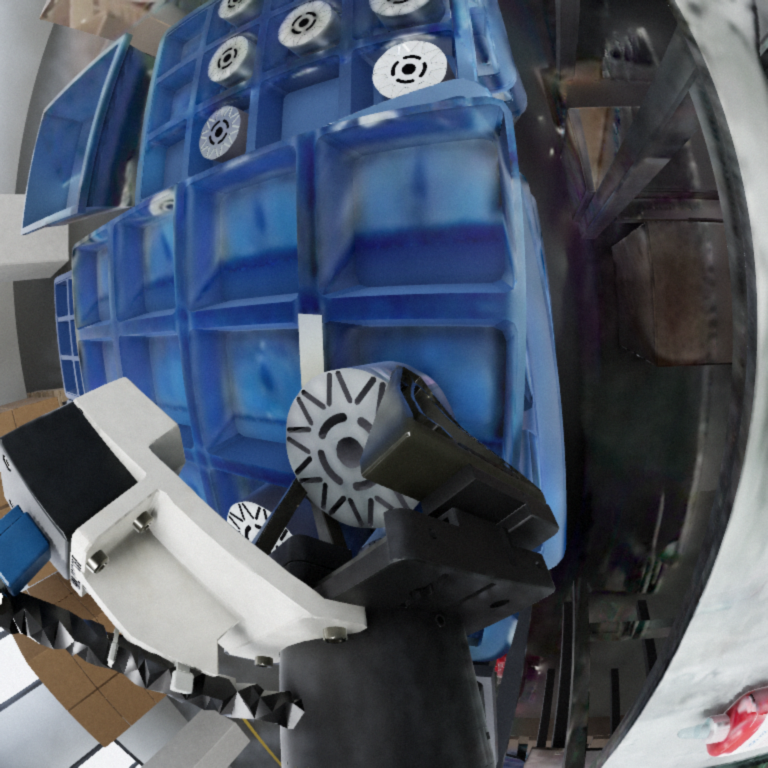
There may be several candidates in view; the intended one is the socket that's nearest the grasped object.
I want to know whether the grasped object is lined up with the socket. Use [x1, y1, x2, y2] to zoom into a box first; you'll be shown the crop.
[150, 180, 600, 630]
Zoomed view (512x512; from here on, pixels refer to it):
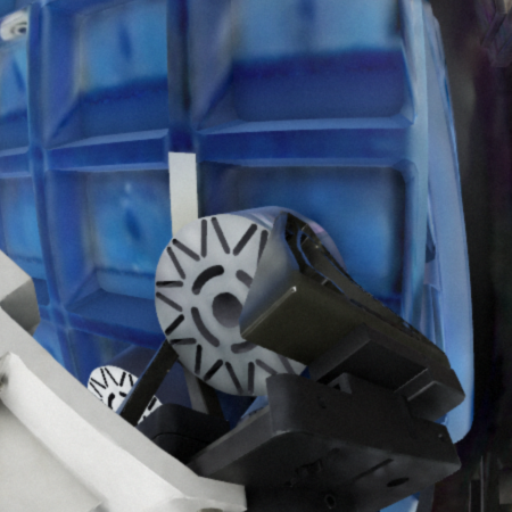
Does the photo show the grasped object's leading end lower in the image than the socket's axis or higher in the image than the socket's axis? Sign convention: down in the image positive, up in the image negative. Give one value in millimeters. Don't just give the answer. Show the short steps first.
Leading end at [272, 285], socket at [299, 265]
Gap along the axis ≈ 7.9 mm
Pushed straight in, it lands at [278, 280]
Its miss has a component of 18.1 px down in the image
Scale that way ≈ 1.98 px/mm
Offset = 18.1 / 1.98 = 9.1 mm
Answer: 9.1
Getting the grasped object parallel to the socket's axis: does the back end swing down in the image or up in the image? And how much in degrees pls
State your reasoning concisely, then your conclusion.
Leading end at [272, 285]
30 mm back along its center line: [240, 303]
If it were straight, that would be at [245, 309]
The difference has a component of 5.5 px up in the image
At about 2.24 px/mm, that's 5.5 / 2.24 = 2.5 mm
Its back end leans asin(2.5 / 30) = 5° that way, so its leading end points down in the image
Answer: 5 degrees down
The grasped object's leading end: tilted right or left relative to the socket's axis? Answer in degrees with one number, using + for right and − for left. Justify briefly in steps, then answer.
Leading end at [272, 285]
30 mm back along its center line: [240, 303]
If it were straight, that would be at [245, 309]
The difference has a component of 4.8 px left
At about 2.24 px/mm, that's 4.8 / 2.24 = 2.1 mm
Its back end leans asin(2.1 / 30) = 4° that way, so its leading end points right
Answer: 4
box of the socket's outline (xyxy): [193, 157, 419, 371]
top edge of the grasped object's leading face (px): [275, 206]
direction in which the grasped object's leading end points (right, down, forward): [0.45, -0.13, 0.89]
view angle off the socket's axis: 25 degrees
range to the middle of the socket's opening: 20.2 cm
